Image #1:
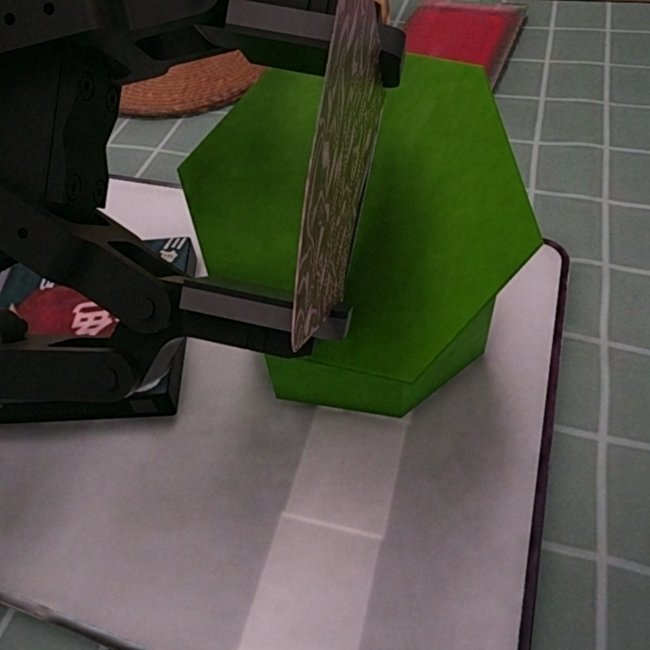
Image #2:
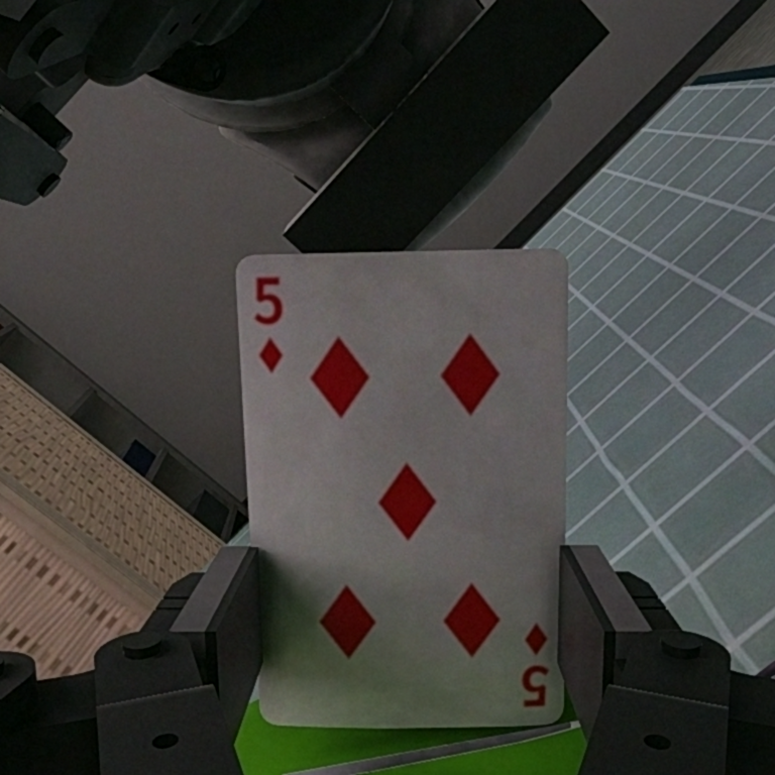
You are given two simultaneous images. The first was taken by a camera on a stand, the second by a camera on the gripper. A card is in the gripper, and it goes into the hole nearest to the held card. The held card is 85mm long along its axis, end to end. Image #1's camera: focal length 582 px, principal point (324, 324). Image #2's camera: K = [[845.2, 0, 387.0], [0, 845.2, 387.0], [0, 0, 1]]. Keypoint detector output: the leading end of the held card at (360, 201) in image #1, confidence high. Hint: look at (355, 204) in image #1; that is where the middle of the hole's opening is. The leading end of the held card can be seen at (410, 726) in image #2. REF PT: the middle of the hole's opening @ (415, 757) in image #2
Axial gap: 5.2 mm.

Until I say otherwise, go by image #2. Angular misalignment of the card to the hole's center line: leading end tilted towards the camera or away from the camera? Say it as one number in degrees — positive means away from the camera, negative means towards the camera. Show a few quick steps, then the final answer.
If it were straight, the card would be seen about 59° from end-on
It's seen about 58° from end-on
Its back end leans 59 - 58 = 1° towards the camera, so its leading end points away from the camera
Answer: 1
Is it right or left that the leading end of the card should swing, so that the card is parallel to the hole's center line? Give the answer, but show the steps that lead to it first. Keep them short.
Leading end at (410, 726)
50 mm back along its center line: (406, 459)
If it were straight, that would be at (352, 464)
The difference has a component of 52.9 px right
At about 5.8 px/mm, that's 52.9 / 5.8 = 9.1 mm
Its back end leans asin(9.1 / 50) = 10° that way, so its leading end points left
Answer: right
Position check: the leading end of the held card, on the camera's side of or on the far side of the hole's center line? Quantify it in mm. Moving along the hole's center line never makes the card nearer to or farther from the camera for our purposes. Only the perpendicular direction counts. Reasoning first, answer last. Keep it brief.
Image #2: leading end at (410, 726), hole at (415, 757)
Image #1: leading end at (360, 201), hole at (355, 204)
Let g be the gap along the axis, d the offset away from image #2's camera, and s the offset to the right in image #2
s ≈ 0.3 mm
In image #2 it looks 5.2 mm out along the axis: 0.84 g + 0.54 d = 5.2
In image #1 it looks 1.5 mm across the axis (right is positive): 0.98 d - 0.19 s = 1.5
Solving: g = 5.2 mm, d = 1.6 mm
Answer: far side, 1.6 mm
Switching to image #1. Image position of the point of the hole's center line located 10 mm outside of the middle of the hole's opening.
(354, 194)
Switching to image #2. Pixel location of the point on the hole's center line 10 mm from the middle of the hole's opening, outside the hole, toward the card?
(404, 707)
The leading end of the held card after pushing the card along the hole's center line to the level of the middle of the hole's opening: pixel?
(416, 751)
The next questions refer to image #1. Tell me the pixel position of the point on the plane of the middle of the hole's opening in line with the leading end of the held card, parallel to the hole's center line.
(360, 206)
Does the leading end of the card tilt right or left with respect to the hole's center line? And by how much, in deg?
right, 3°
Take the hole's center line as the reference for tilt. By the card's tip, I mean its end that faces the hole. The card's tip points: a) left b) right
b
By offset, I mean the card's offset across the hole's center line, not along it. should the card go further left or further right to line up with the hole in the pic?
further left
